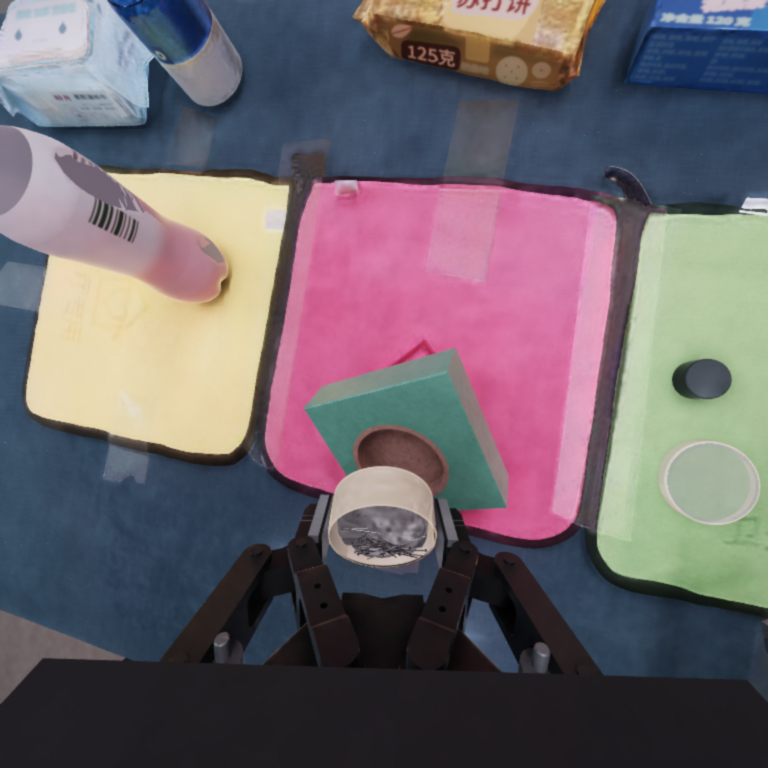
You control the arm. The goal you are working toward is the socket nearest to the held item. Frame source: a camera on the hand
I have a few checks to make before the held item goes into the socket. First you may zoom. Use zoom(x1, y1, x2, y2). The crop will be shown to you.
zoom(330, 400, 560, 630)
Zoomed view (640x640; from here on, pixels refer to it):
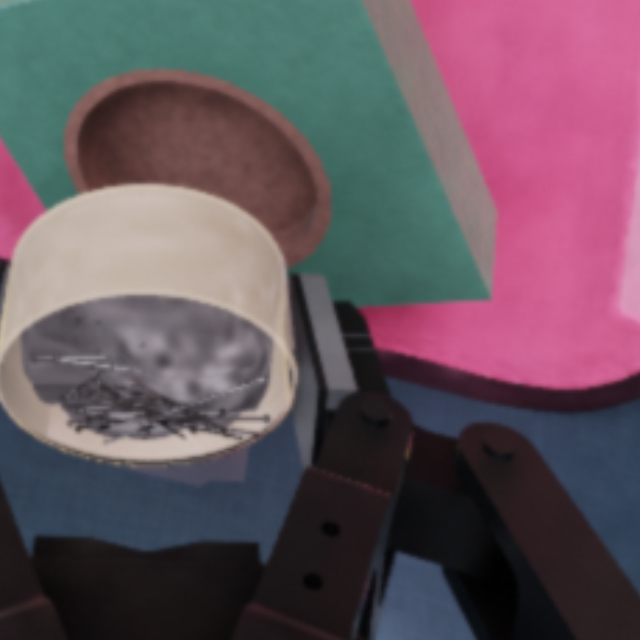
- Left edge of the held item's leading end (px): (12, 253)
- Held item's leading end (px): (147, 278)
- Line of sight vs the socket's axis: 48°
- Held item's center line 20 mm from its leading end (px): (146, 363)
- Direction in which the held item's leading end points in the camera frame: [0.02, -0.57, 0.82]
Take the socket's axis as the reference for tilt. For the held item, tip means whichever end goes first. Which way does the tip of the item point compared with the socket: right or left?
Left
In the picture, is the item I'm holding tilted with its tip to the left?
Yes
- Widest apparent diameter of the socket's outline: 252 px
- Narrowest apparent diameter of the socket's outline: 171 px
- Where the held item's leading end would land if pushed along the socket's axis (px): (193, 168)
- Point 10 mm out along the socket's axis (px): (180, 210)
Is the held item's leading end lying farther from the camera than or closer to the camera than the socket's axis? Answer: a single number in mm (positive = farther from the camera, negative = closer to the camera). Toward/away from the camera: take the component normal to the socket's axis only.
-4
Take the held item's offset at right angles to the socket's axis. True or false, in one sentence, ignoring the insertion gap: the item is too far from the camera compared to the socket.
False, it is not too far from the camera.
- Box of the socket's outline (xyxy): [76, 81, 316, 269]
